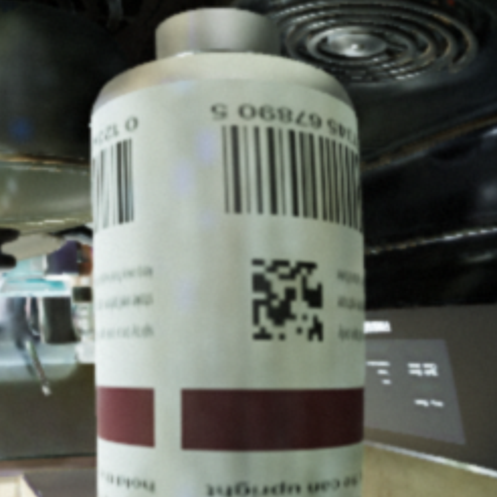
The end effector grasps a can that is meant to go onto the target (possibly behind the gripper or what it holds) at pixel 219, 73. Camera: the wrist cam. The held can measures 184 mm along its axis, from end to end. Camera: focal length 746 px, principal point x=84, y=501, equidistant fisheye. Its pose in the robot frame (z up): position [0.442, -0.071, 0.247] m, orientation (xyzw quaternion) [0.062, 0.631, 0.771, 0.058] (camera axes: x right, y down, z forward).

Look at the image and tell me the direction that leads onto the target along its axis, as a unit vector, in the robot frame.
[0.00, 0.00, -1.00]

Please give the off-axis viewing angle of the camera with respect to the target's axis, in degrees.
69°

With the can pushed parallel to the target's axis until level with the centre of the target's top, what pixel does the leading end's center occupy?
x=220, y=65

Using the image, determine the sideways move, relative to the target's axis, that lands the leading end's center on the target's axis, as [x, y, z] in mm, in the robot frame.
[0.1, 4.5, 0.0]

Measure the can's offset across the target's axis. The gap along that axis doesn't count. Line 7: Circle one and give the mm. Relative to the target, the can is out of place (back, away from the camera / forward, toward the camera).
Forward, toward the camera, 4 mm

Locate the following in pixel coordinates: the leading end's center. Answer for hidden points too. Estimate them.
x=222, y=97

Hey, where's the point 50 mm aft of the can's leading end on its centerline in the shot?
x=230, y=339

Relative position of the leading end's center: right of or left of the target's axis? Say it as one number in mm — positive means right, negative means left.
0

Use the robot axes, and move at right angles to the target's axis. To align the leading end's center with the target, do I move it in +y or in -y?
+y

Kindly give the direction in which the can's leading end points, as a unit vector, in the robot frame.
[0.00, 0.00, -1.00]

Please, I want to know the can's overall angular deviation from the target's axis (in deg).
0°
